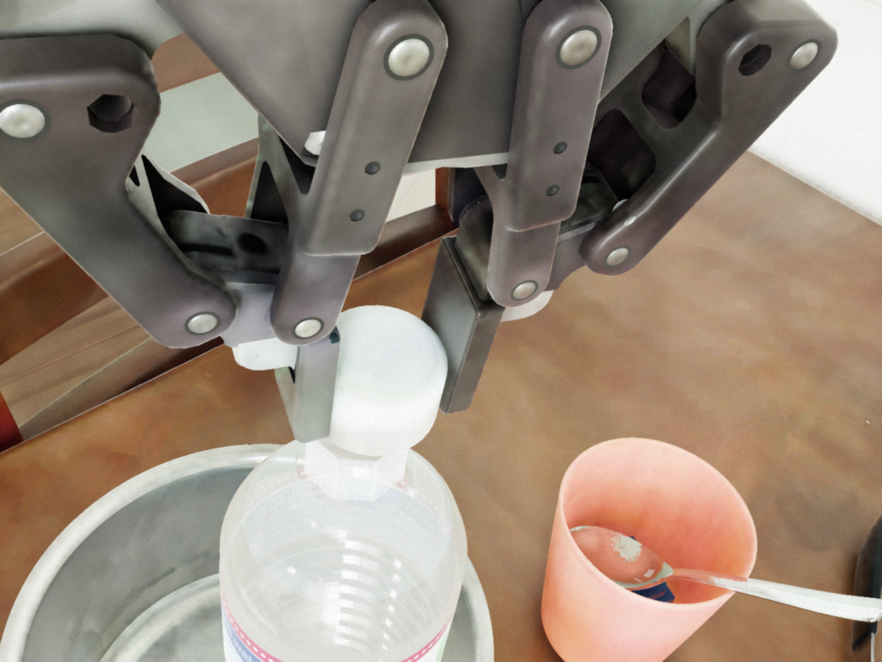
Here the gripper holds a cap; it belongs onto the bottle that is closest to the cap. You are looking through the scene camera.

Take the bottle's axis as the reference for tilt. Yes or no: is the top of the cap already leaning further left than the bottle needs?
no

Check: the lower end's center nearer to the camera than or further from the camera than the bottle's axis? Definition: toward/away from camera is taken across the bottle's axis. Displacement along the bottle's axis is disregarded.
Further

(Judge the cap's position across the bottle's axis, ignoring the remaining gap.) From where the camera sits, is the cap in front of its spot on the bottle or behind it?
behind

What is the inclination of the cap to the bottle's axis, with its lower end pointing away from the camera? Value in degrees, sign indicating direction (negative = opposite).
6

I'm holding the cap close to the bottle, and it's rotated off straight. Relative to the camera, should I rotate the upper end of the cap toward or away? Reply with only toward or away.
away

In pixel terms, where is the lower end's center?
(372, 399)

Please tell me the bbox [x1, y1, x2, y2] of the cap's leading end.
[305, 347, 436, 456]

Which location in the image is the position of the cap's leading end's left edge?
(305, 390)

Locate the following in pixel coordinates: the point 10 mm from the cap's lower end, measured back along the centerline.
(377, 373)

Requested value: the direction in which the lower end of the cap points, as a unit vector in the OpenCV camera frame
[-0.17, 0.63, 0.75]

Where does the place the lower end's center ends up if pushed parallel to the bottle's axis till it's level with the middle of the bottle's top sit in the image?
(370, 413)
